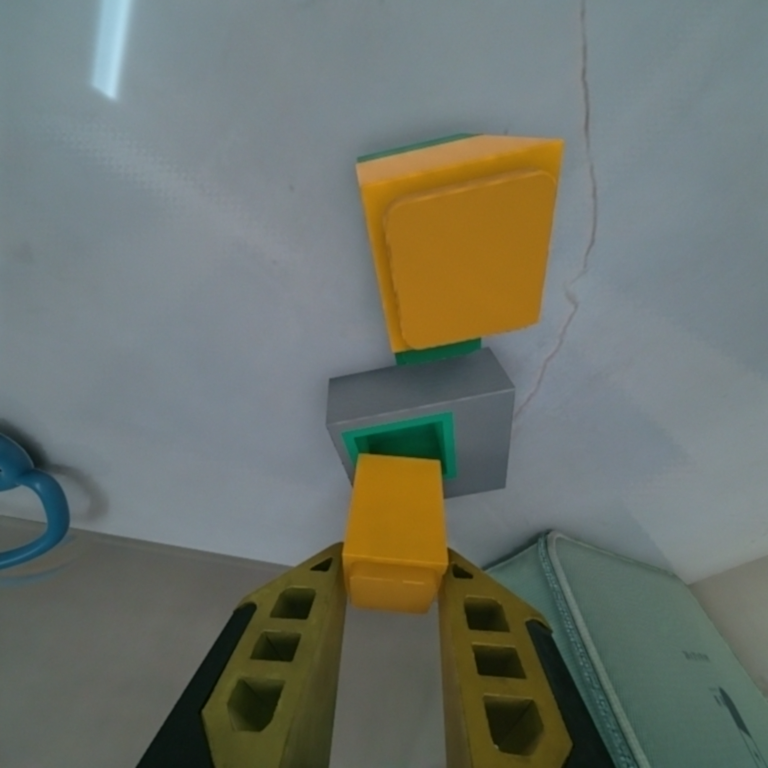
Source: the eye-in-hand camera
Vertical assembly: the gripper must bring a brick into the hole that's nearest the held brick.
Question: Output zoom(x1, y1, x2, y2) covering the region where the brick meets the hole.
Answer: zoom(260, 380, 510, 630)
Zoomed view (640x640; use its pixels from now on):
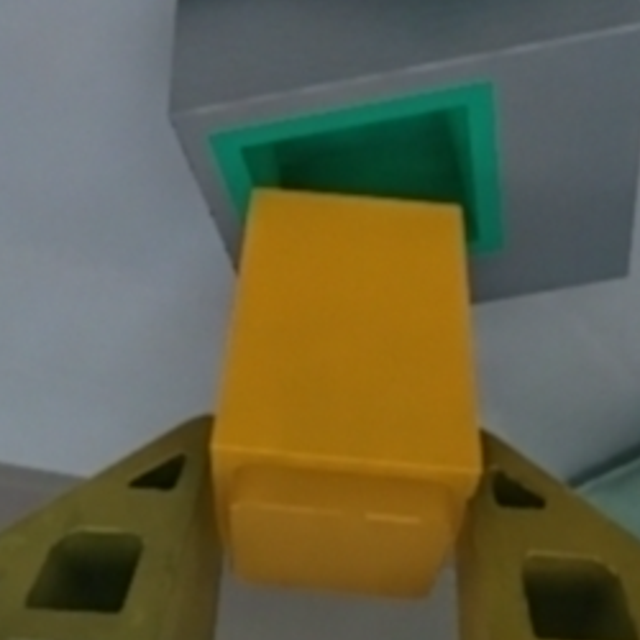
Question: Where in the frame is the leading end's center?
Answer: (349, 258)
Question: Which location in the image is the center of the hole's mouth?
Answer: (368, 197)
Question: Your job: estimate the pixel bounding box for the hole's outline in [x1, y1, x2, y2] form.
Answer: [238, 103, 480, 276]
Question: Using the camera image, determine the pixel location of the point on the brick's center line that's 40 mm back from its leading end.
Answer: (336, 527)
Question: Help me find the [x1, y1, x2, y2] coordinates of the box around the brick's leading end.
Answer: [253, 187, 461, 319]
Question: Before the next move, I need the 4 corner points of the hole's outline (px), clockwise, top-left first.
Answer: (238, 147), (467, 103), (480, 240), (285, 276)
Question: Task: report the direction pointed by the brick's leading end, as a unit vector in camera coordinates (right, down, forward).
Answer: [0.07, -0.62, 0.78]
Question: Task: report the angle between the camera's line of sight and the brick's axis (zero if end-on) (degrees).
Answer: 55.2°
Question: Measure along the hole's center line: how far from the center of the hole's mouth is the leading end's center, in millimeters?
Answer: 7 mm
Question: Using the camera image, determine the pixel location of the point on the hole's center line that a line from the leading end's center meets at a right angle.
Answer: (374, 231)
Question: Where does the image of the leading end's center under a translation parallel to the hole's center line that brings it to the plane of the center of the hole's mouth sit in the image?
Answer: (345, 224)
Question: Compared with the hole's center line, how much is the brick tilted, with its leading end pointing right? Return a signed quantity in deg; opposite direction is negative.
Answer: +9.0
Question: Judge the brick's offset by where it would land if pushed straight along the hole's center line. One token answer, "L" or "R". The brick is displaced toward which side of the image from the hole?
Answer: L
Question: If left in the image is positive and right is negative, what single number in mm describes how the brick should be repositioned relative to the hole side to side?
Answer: -5 mm
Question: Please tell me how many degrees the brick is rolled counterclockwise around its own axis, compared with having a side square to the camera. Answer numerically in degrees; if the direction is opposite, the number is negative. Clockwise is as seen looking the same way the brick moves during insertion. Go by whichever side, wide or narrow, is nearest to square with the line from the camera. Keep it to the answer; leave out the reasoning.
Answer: -2.4
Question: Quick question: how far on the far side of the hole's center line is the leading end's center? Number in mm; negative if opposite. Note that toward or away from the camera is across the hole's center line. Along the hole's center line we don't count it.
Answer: +6
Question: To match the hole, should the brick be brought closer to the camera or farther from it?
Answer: Closer
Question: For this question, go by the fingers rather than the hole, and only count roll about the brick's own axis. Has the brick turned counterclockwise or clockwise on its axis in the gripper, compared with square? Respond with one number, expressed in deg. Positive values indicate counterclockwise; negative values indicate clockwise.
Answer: -5.3
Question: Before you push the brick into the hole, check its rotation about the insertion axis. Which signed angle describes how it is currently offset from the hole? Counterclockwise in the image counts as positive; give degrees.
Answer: -12.9°
